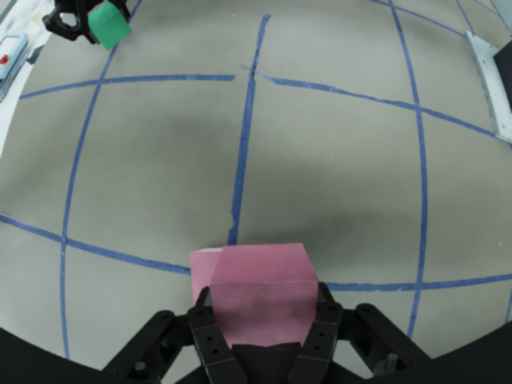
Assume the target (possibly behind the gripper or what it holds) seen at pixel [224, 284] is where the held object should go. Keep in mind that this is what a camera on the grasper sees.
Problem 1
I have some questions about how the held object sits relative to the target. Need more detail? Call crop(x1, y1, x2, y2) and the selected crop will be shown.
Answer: crop(140, 134, 390, 384)
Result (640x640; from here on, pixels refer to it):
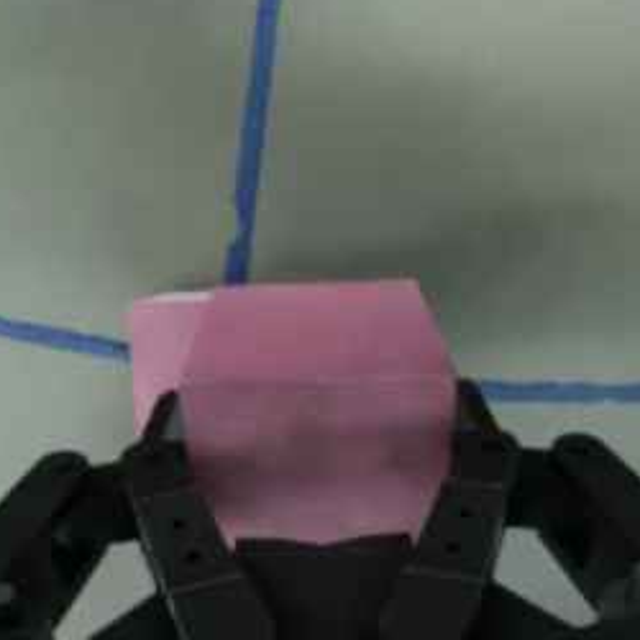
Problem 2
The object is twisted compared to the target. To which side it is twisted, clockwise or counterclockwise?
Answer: Clockwise
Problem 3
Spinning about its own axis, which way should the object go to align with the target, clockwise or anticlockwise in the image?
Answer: It should go anticlockwise.
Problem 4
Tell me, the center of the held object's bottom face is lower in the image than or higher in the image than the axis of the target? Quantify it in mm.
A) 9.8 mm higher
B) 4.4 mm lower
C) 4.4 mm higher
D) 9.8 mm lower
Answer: A
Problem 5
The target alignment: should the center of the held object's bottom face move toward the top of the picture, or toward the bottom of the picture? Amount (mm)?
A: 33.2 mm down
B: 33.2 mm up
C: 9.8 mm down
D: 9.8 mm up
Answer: C
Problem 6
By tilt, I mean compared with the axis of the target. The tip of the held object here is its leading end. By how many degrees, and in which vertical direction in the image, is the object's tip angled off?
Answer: 18° up
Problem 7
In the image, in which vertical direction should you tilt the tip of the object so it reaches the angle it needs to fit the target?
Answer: Down
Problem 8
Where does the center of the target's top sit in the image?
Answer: (215, 386)
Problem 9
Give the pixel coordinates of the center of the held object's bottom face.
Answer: (316, 368)
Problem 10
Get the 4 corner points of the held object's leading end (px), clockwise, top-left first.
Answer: (213, 285), (414, 277), (409, 439), (228, 445)
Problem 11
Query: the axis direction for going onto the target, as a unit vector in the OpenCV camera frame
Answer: [0.01, 0.16, 0.99]
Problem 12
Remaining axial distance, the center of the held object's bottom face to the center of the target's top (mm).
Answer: Can't tell exactly from nearly end-on: roughly 12 to 34 mm. A side view would help.
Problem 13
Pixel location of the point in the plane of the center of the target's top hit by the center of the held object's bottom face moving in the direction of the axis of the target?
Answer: (316, 359)
